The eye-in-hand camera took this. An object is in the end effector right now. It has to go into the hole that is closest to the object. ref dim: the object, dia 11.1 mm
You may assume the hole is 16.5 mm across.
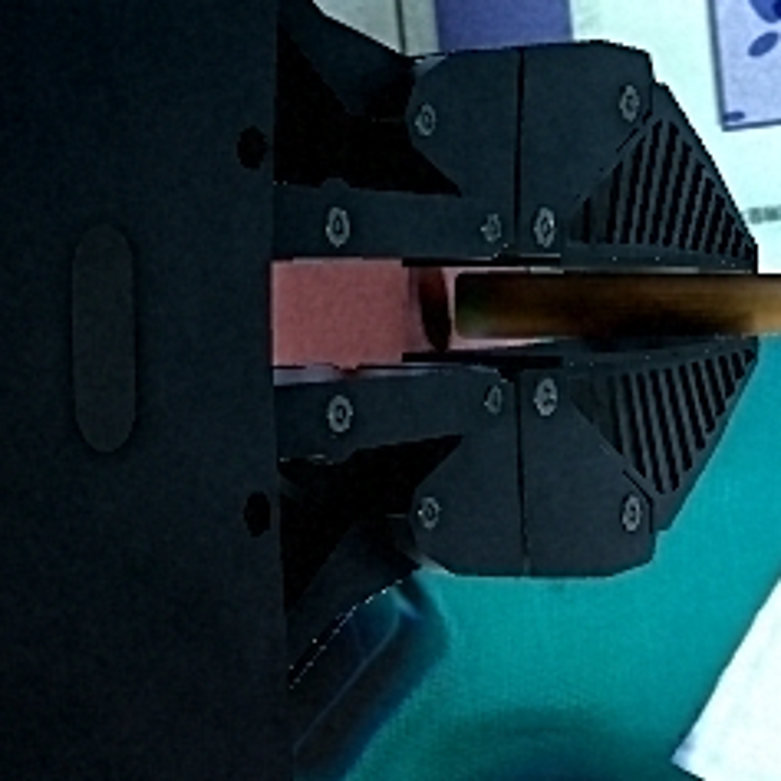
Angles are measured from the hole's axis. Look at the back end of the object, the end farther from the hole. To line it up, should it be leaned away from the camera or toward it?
Toward it
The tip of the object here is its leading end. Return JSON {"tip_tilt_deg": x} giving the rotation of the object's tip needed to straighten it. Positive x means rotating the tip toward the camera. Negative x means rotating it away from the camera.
{"tip_tilt_deg": -13}
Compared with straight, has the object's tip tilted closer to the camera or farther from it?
Closer to the camera.
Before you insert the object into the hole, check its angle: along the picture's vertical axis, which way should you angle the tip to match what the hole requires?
Down
